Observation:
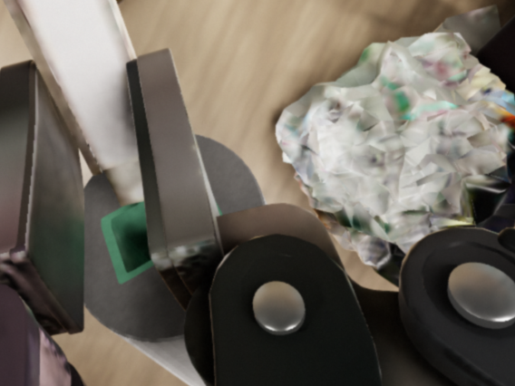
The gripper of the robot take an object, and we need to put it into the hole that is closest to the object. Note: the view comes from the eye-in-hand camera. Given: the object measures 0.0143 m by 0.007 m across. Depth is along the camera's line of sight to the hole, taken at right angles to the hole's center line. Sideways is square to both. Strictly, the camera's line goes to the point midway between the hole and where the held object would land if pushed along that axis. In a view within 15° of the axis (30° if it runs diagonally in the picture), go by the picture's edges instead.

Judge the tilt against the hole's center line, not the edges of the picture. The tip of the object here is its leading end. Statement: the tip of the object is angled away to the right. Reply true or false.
false

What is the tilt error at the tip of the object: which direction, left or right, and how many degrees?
Left, 9°

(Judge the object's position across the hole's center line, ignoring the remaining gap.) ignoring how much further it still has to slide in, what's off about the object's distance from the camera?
it's too far

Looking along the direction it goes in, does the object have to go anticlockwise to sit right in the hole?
Yes

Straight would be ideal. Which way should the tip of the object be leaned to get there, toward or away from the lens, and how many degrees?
Away from the lens, 5°

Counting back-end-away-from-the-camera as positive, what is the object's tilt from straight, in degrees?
5 degrees
